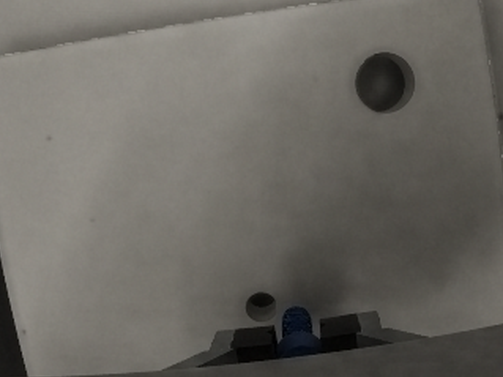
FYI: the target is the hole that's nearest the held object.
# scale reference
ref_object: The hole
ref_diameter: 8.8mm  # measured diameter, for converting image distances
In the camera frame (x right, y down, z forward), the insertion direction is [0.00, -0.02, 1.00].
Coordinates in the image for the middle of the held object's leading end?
[296, 319]
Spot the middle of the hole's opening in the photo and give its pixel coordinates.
[261, 307]
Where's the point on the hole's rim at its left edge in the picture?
[246, 308]
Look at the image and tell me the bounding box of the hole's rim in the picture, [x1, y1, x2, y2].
[246, 293, 276, 322]
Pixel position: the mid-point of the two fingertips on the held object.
[301, 347]
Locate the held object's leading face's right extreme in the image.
[311, 318]
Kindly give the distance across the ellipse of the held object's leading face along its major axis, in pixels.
29
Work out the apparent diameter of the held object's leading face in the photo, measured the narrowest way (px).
26
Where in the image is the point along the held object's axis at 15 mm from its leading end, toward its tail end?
[299, 343]
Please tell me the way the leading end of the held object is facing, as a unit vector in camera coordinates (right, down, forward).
[-0.01, -0.13, 0.99]
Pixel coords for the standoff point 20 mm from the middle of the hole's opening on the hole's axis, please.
[261, 331]
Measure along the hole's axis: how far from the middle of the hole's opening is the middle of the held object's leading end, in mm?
4.7 mm
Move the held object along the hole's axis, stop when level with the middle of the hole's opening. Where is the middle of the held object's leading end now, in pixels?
[295, 314]
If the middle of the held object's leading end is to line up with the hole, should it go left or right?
left
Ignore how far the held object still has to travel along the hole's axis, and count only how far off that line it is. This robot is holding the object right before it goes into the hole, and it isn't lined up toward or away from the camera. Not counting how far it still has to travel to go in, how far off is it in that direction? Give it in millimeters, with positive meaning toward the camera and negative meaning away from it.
-2.6 mm
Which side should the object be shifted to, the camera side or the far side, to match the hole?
The camera side, 2.6 mm.
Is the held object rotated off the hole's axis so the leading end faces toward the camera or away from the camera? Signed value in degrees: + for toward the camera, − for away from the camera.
6
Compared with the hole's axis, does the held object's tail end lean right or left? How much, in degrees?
0°
